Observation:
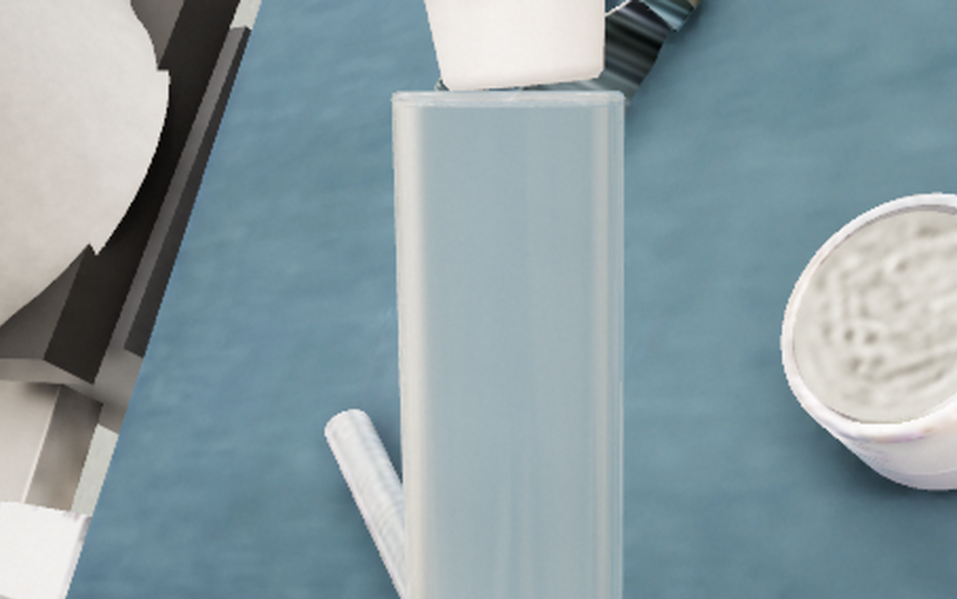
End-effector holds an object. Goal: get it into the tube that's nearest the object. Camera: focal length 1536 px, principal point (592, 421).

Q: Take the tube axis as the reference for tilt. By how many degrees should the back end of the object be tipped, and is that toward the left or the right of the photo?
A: 5°, toward the right.

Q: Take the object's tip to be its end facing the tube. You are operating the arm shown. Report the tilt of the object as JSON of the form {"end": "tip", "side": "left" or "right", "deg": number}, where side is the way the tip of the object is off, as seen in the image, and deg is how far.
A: {"end": "tip", "side": "right", "deg": 5}

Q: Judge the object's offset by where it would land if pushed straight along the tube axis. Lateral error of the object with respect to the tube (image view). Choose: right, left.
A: Right
